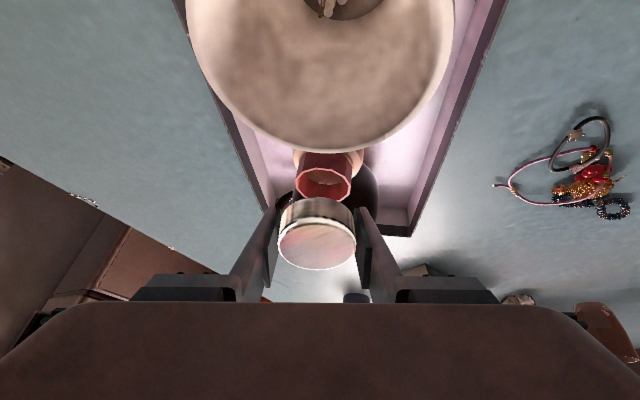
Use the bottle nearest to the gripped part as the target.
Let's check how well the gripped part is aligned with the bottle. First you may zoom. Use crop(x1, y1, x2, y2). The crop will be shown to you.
crop(240, 130, 400, 290)
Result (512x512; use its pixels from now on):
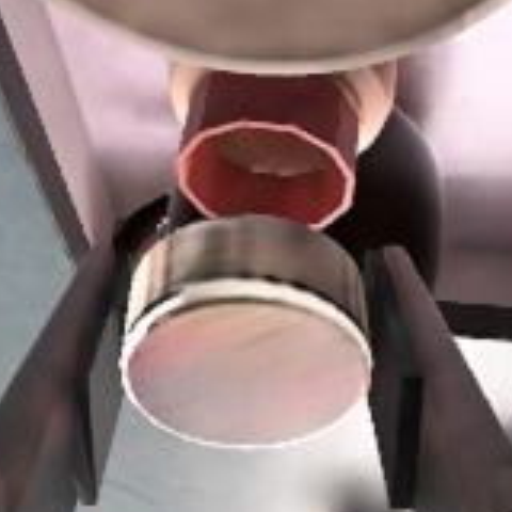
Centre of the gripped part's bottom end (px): (247, 295)
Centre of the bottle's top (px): (264, 182)
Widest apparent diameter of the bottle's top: 178 px
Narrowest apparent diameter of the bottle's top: 110 px
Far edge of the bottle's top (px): (256, 233)
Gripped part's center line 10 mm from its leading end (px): (247, 338)
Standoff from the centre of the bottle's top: 26.0 mm
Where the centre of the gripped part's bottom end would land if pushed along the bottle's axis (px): (266, 181)
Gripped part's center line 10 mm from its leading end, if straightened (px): (240, 344)
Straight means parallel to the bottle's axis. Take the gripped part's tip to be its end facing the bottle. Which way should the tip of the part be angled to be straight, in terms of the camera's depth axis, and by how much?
Toward the camera, 11.4°
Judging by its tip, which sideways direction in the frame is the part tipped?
Left
